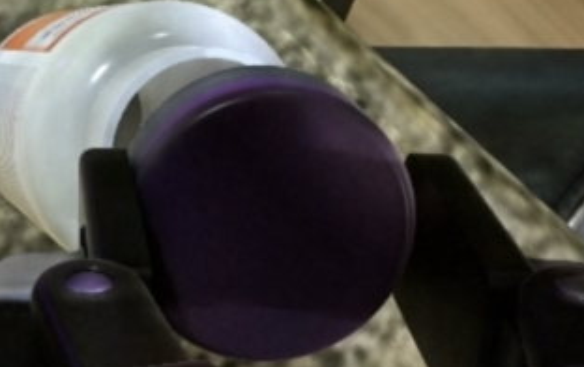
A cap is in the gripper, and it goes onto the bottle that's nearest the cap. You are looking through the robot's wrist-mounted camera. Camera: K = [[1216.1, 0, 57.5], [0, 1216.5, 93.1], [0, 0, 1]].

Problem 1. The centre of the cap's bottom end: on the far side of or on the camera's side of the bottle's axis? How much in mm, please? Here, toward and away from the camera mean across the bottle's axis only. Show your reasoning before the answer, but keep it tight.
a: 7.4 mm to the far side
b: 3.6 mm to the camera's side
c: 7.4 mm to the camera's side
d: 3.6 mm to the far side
Leading end at (253, 197), bottle at (209, 157)
Gap along the axis ≈ 13.6 mm
Pushed straight on, it lands at (222, 186)
Its miss has a component of 22.0 px away from the camera
Scale that way ≈ 6.16 px/mm
Offset = 22.0 / 6.16 = 3.6 mm
Answer: d
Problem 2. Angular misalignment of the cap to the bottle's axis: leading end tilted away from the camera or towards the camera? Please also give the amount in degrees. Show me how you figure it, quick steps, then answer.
Leading end at (253, 197)
10 mm back along its center line: (266, 221)
If it were straight, that would be at (278, 207)
The difference has a component of 6.2 px towards the camera
At about 6.93 px/mm, that's 6.2 / 6.93 = 0.9 mm
Its rear end leans asin(0.9 / 10) = 5° that way, so its leading end points away from the camera
Answer: 5 degrees away
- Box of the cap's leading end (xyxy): [116, 63, 389, 324]
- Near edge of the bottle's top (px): (106, 123)
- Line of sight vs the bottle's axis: 19 degrees
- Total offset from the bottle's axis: 5.1 mm
